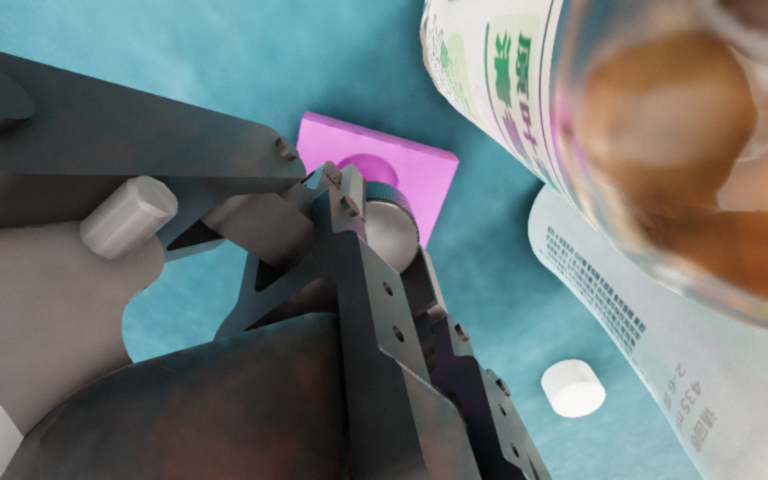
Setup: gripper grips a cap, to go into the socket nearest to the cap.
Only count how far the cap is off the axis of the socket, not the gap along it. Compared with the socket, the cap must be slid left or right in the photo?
Left
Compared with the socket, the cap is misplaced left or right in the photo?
Right
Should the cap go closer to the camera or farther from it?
Farther
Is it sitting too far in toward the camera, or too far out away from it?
Too far in toward the camera
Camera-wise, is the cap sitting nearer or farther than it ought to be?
nearer
